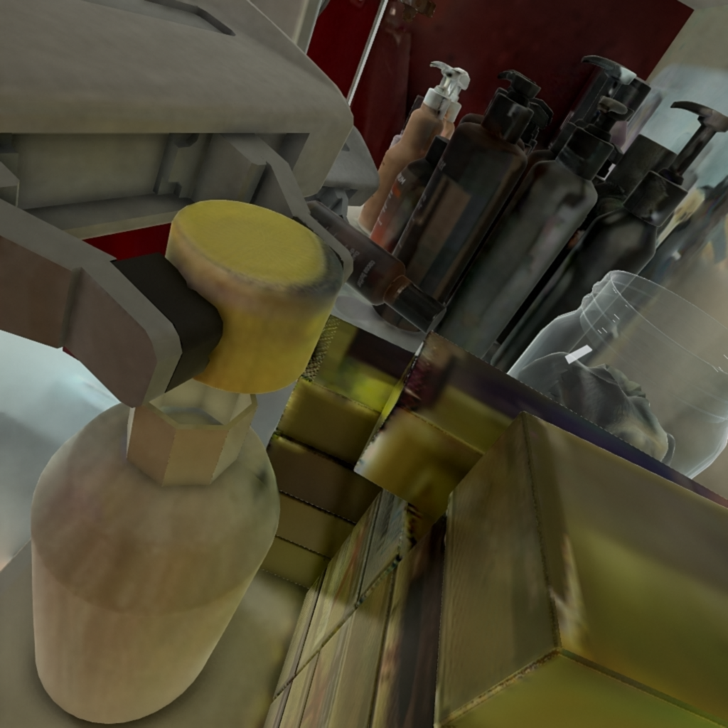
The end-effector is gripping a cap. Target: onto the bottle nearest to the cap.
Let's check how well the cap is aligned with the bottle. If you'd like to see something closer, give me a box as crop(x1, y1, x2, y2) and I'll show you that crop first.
crop(80, 220, 380, 520)
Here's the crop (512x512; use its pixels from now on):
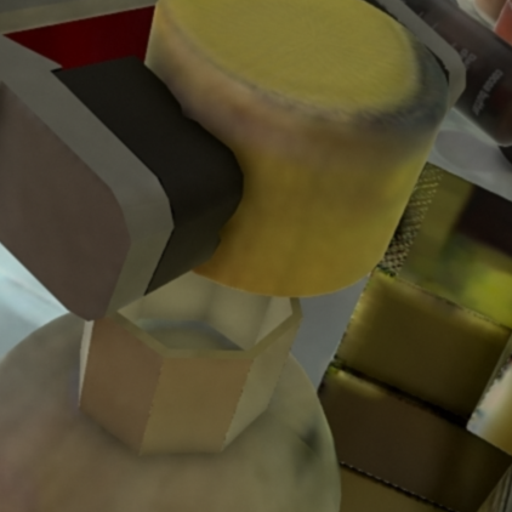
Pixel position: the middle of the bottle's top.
(202, 282)
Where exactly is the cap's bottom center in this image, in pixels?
(262, 206)
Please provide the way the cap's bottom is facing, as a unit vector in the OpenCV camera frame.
[-0.40, 0.71, 0.58]
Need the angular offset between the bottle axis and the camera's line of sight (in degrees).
45
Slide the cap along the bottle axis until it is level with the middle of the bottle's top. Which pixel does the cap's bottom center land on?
(238, 283)
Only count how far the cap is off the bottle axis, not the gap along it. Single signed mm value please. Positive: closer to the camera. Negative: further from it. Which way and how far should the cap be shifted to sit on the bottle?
2
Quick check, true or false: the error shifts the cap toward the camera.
False
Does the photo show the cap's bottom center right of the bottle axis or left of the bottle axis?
right
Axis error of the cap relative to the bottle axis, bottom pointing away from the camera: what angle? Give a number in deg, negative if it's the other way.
0
